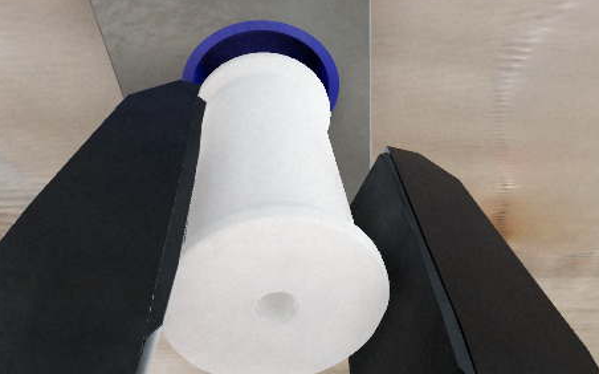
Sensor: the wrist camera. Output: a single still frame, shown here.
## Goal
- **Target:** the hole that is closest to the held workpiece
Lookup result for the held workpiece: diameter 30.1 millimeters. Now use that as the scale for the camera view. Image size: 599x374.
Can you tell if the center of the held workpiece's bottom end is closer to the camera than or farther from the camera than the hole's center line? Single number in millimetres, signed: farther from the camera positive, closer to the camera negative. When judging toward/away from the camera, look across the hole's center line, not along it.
4.0
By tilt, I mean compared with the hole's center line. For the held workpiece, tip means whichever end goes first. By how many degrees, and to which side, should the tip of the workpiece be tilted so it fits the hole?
2° to the right
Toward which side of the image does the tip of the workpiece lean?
Left
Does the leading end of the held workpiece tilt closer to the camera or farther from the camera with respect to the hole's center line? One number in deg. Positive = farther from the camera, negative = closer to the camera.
8
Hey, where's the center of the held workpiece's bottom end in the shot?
(262, 113)
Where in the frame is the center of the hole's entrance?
(261, 90)
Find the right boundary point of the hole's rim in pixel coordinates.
(328, 90)
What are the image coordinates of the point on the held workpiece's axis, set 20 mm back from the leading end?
(266, 169)
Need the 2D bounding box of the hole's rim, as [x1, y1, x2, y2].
[192, 30, 328, 141]
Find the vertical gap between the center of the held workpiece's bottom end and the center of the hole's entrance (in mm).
3.5
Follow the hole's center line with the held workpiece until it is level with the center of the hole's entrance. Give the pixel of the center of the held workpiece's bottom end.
(262, 104)
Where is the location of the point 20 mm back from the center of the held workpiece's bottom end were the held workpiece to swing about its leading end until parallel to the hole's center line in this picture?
(261, 180)
